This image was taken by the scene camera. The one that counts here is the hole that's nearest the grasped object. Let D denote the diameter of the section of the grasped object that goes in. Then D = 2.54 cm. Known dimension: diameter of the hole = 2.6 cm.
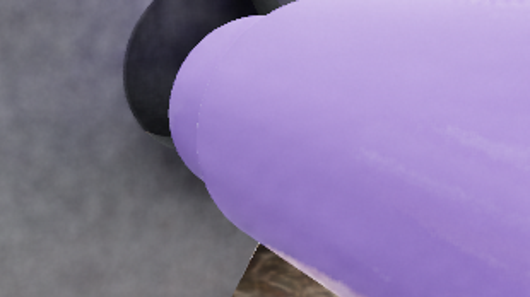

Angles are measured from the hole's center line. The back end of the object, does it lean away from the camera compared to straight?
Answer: No
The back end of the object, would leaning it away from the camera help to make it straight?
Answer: Yes
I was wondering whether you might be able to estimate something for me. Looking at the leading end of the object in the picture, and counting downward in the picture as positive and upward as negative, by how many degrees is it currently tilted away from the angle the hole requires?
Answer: +3.2°
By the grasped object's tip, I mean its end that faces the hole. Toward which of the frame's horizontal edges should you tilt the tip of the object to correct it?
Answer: Toward the top edge
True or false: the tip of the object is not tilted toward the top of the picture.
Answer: True
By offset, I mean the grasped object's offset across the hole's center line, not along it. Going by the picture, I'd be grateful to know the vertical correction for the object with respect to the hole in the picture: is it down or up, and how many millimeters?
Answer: Up, 2.7 mm
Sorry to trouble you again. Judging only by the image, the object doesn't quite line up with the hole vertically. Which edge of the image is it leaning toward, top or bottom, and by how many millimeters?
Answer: Bottom, 2.7 mm
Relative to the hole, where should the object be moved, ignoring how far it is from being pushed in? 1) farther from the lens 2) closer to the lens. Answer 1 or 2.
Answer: 2
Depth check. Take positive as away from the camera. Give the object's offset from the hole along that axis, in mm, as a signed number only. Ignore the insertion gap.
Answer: +6.9
